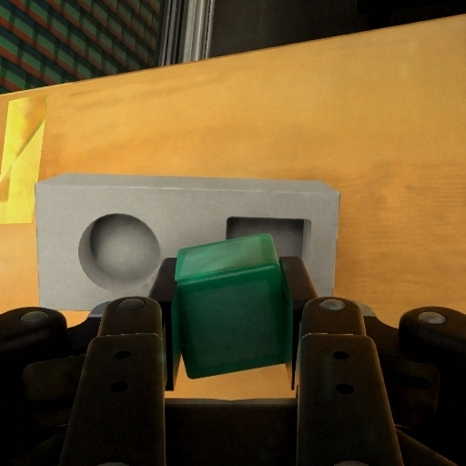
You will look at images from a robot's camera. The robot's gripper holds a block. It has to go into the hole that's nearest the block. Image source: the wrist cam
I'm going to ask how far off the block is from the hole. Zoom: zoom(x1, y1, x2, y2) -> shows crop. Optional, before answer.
zoom(80, 170, 370, 460)
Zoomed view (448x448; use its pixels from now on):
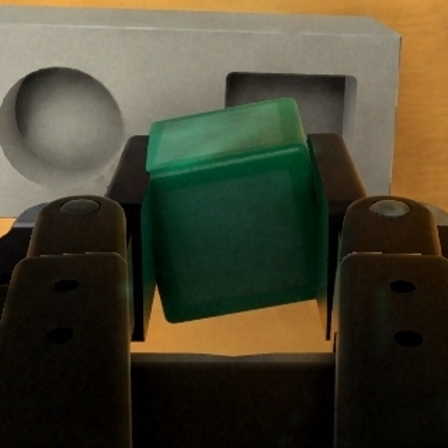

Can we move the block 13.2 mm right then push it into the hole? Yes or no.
No. Swing the block's tail end 4° up in the image, pivoting on its leading end. Roll it 13° clockwise, as seen from its tail end. Then make that move, and guide it straight in.

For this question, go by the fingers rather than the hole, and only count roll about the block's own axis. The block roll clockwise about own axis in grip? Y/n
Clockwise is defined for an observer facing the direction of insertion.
no

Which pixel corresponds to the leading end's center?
(234, 174)

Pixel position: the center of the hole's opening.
(289, 135)

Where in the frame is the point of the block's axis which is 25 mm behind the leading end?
(234, 227)

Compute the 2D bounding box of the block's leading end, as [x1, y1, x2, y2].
[147, 94, 318, 250]

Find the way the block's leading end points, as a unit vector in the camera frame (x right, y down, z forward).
[0.00, -0.27, 0.96]

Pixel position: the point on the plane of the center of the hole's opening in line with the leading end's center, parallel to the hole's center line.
(231, 135)
